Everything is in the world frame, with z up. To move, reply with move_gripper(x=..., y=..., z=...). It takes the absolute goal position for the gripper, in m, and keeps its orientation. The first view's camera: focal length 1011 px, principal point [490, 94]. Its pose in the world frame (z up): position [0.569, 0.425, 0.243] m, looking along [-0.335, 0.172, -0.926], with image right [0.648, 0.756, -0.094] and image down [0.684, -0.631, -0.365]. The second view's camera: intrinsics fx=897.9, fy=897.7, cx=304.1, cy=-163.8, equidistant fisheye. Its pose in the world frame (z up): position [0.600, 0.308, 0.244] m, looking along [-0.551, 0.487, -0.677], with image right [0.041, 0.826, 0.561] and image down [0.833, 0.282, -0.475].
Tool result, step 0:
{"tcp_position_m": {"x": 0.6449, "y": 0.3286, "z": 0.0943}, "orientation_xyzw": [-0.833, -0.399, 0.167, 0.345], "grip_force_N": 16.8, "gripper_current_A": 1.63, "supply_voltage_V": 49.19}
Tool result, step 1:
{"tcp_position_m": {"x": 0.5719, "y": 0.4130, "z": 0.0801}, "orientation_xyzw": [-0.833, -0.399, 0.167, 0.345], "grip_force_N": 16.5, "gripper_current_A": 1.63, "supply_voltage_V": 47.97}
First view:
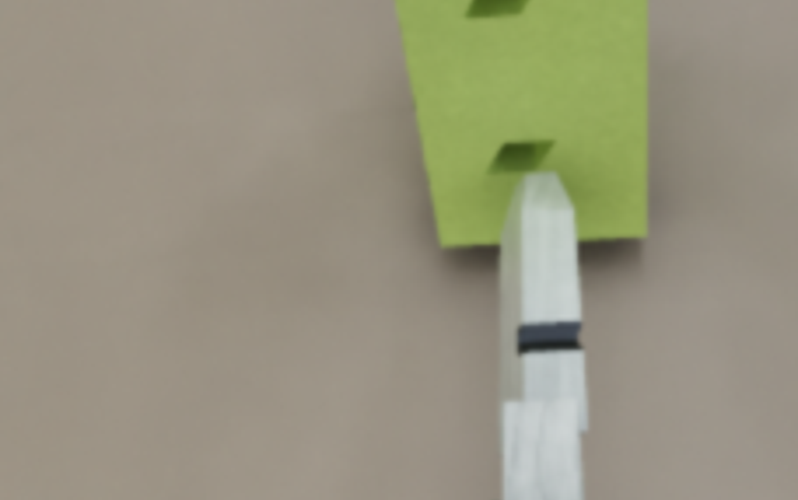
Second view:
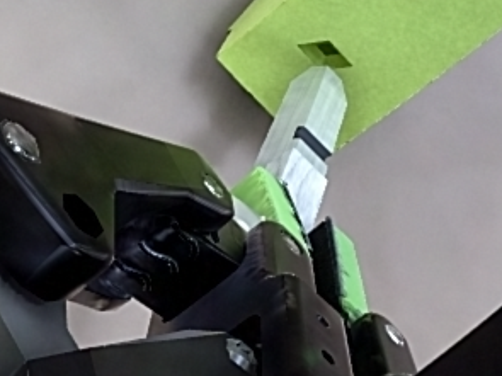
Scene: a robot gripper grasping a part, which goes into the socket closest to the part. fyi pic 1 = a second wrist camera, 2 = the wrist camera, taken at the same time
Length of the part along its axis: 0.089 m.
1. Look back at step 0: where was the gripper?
{"x": 0.6449, "y": 0.3286, "z": 0.0943}
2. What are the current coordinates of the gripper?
{"x": 0.5719, "y": 0.4130, "z": 0.0801}
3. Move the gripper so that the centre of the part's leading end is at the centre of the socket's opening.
move_gripper(x=0.5656, y=0.4140, z=0.0784)
